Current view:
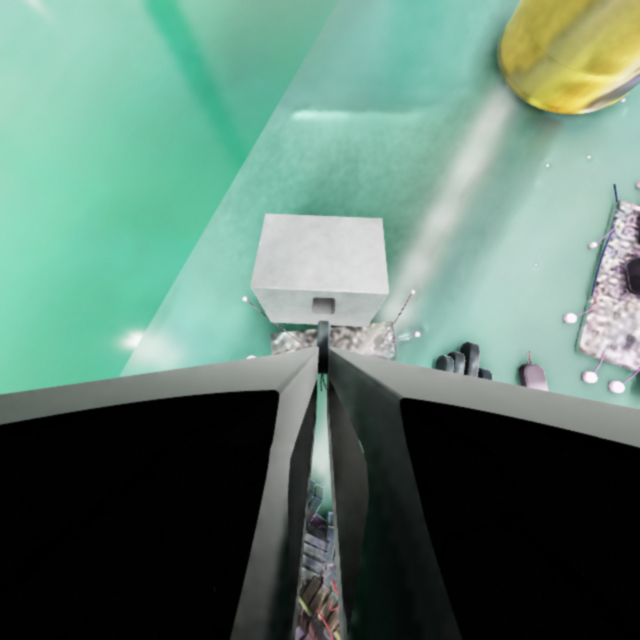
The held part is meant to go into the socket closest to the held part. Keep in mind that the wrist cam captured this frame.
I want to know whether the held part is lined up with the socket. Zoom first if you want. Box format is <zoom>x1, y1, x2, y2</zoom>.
<zoom>260, 280, 400, 420</zoom>
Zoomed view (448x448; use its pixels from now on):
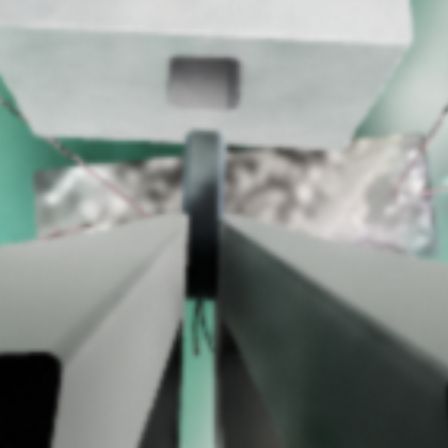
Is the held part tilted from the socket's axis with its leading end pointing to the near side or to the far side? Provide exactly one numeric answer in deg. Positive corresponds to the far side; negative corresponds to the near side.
-17
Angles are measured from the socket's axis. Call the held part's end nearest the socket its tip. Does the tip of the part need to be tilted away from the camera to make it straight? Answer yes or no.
yes
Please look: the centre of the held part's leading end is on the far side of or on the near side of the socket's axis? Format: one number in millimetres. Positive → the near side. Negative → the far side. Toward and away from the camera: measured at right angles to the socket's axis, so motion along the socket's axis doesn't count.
1.9
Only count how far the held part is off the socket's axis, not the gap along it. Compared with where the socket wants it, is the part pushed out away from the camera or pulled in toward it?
Pulled in
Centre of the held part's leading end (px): [205, 129]
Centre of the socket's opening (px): [203, 85]
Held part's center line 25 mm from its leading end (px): [199, 327]
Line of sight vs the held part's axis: 84 degrees
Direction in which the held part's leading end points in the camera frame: [0.03, -0.99, 0.10]
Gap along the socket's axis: 7.3 mm
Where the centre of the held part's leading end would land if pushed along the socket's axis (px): [207, 79]
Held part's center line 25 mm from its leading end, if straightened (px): [196, 330]
